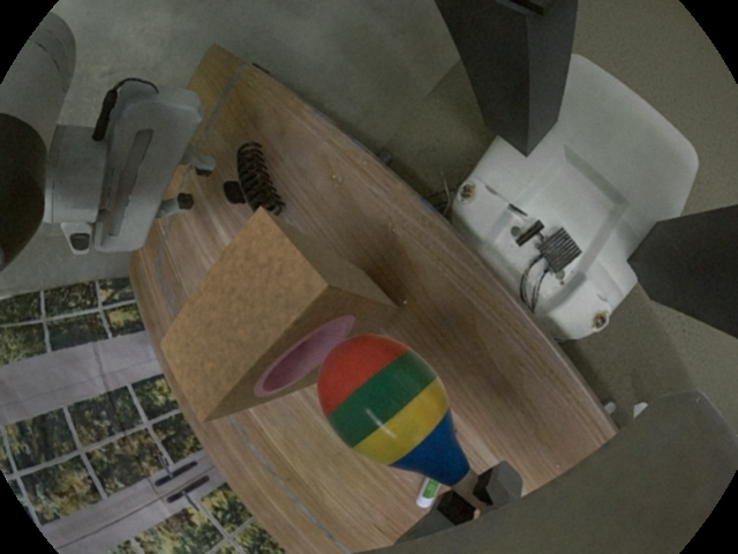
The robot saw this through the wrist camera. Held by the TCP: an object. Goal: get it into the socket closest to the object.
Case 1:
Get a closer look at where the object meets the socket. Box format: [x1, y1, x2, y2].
[130, 110, 500, 480]
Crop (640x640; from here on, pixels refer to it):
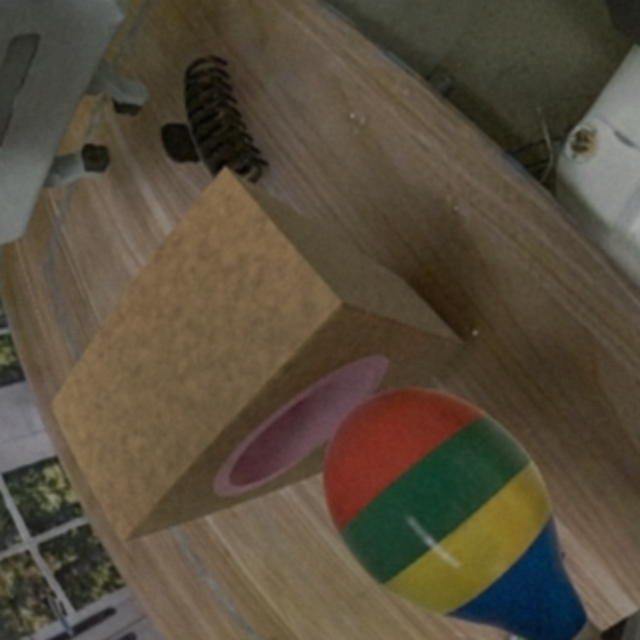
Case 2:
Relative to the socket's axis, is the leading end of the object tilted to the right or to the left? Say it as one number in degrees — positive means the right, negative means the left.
0
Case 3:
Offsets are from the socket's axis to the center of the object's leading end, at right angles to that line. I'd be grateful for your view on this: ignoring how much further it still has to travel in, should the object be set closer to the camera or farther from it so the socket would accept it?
farther
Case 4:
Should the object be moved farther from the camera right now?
Yes
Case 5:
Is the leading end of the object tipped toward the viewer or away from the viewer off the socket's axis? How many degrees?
Away, 4°
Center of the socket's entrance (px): (304, 430)
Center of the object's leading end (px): (354, 409)
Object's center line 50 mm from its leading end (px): (469, 535)
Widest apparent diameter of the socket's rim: 182 px
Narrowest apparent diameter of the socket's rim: 45 px
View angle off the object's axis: 74°
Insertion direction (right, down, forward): [-0.66, -0.68, 0.30]
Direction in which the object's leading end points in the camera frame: [-0.66, -0.65, 0.37]
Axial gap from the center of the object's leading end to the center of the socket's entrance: 9 mm
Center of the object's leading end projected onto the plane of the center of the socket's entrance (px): (337, 388)
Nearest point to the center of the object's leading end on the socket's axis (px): (320, 450)
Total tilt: 4°
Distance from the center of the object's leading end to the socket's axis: 22 mm
